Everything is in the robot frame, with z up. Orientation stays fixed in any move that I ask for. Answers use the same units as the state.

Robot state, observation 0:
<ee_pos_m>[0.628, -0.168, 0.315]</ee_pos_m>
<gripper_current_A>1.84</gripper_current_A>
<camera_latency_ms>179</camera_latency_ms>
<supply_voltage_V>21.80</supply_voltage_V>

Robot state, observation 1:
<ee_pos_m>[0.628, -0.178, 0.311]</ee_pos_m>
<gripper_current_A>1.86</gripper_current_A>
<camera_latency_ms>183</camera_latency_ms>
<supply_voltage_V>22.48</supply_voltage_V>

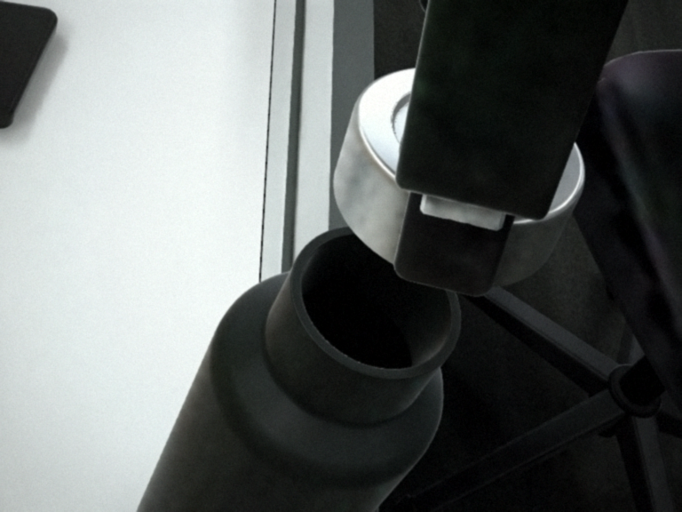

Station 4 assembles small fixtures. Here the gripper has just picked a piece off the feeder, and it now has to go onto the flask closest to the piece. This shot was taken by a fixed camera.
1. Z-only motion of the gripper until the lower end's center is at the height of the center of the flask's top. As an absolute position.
[0.628, -0.178, 0.275]
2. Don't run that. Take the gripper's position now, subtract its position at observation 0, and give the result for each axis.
[0.000, -0.010, -0.004]
